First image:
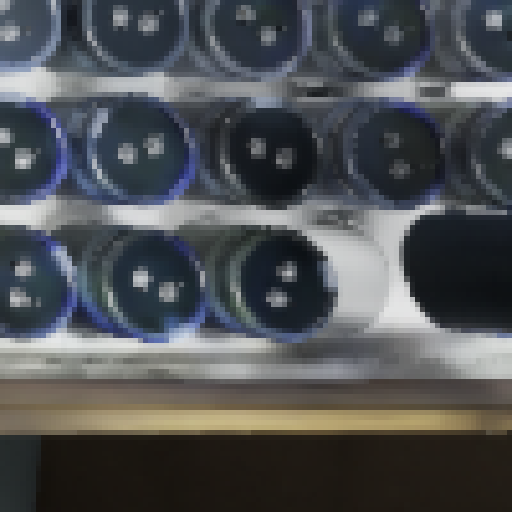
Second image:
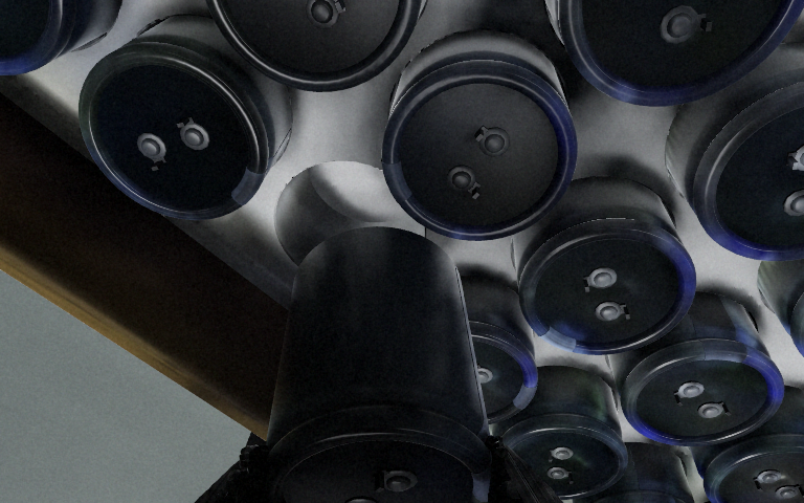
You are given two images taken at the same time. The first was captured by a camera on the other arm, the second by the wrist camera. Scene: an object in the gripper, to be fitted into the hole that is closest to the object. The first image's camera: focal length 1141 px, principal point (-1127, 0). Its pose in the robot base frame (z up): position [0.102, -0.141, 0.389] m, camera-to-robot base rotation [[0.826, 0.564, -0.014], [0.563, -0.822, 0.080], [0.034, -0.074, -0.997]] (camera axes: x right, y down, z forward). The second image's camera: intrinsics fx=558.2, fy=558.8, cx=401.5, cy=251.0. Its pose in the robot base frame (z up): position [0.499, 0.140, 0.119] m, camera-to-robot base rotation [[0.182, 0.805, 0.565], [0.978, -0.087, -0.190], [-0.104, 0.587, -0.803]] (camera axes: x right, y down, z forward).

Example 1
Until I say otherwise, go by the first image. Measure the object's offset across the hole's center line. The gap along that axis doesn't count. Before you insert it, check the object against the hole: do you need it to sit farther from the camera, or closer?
Closer
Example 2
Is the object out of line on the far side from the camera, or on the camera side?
On the far side from the camera, 7.9 mm.
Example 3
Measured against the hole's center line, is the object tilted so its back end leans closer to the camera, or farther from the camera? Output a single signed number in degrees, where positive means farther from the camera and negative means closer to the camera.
+6
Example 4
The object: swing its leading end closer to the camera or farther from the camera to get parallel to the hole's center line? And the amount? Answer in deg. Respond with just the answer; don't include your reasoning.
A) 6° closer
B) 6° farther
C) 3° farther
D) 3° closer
B
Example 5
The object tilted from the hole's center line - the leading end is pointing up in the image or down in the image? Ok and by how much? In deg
Down, 6°
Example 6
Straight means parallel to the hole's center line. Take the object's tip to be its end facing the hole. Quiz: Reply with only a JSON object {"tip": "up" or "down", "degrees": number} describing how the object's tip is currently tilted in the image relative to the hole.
{"tip": "down", "degrees": 6}
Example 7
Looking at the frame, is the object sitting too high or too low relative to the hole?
Too high
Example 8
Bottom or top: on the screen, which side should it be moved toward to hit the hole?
bottom
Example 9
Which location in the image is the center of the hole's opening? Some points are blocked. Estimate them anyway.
(336, 276)
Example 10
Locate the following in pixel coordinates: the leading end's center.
(444, 268)
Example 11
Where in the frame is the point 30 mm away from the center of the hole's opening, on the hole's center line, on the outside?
(457, 292)
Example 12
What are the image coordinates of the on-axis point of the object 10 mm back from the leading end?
(490, 271)
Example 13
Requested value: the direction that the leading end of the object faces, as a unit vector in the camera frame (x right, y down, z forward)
[-0.15, 0.16, 0.98]
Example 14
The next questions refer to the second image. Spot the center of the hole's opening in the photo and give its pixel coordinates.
(349, 230)
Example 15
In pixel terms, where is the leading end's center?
(377, 291)
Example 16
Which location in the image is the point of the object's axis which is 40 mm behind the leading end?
(379, 445)
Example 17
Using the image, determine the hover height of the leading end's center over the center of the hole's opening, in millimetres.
21.5 mm
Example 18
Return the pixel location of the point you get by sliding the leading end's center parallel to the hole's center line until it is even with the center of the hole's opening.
(389, 238)
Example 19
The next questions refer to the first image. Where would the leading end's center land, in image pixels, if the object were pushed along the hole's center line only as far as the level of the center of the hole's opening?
(358, 258)
